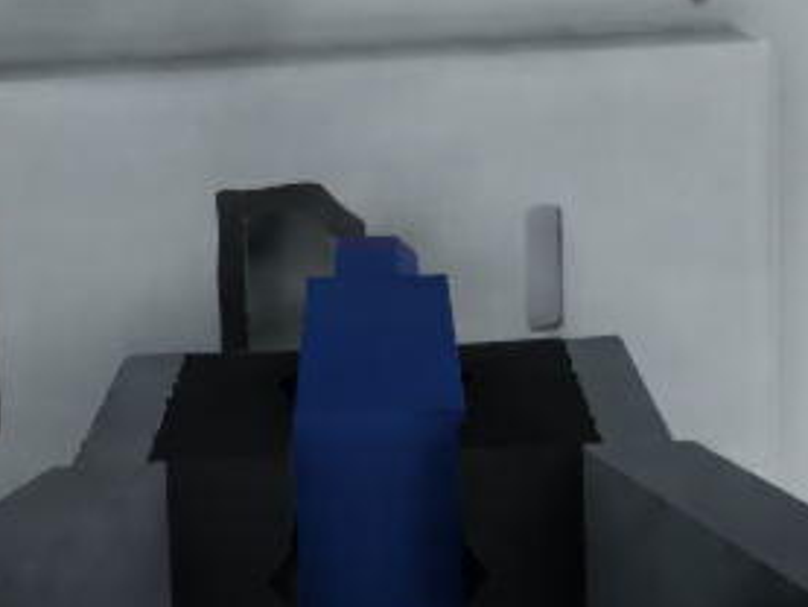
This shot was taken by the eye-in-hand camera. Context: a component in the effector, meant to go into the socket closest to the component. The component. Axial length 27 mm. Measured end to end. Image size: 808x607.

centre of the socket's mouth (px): (293, 296)
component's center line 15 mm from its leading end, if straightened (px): (397, 398)
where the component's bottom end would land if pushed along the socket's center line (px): (367, 274)
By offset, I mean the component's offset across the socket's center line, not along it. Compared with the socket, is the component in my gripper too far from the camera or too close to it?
It's too close to the camera.
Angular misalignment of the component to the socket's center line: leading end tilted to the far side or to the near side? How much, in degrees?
7° to the near side
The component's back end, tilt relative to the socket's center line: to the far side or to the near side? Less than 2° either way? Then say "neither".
far side
